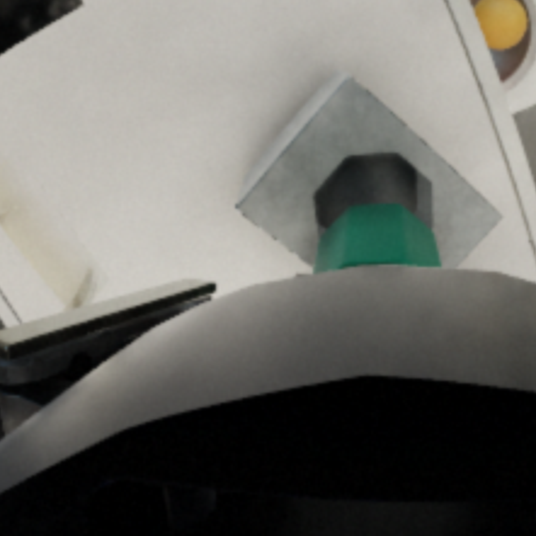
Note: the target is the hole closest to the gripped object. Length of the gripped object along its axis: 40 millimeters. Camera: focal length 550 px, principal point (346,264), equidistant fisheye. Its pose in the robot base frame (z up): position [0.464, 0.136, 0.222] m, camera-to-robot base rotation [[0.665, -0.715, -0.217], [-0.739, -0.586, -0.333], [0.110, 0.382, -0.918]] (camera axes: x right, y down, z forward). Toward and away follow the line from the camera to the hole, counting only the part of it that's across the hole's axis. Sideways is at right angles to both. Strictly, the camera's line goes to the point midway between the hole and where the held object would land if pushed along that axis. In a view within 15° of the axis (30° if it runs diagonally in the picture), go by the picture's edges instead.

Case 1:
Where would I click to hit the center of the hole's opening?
(375,212)
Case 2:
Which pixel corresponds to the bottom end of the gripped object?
(377,256)
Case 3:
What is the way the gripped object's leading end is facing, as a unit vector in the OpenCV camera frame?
[0.04, -0.47, 0.88]
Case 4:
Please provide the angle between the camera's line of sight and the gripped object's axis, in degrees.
27°
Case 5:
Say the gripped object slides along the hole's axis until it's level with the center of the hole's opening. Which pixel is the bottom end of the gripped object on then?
(375,250)
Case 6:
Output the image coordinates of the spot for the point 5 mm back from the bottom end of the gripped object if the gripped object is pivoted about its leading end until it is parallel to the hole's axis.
(380,261)
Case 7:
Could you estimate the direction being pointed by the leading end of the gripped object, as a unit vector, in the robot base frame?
[0.17, -0.04, -0.98]
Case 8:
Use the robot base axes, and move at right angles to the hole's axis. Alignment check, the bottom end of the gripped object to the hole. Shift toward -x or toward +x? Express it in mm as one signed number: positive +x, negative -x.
10
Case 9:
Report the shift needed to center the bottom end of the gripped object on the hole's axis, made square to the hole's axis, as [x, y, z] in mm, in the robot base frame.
[10.0, 9.4, 0.0]
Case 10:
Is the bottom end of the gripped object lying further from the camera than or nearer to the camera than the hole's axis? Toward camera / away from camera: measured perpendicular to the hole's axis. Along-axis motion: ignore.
further
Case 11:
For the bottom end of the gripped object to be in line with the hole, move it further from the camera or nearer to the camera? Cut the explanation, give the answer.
nearer
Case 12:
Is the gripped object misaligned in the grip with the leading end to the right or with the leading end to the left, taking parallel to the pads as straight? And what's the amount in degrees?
Unclear from this view: somewhere between 26° left and 12° right. A closer look or another angle would help.
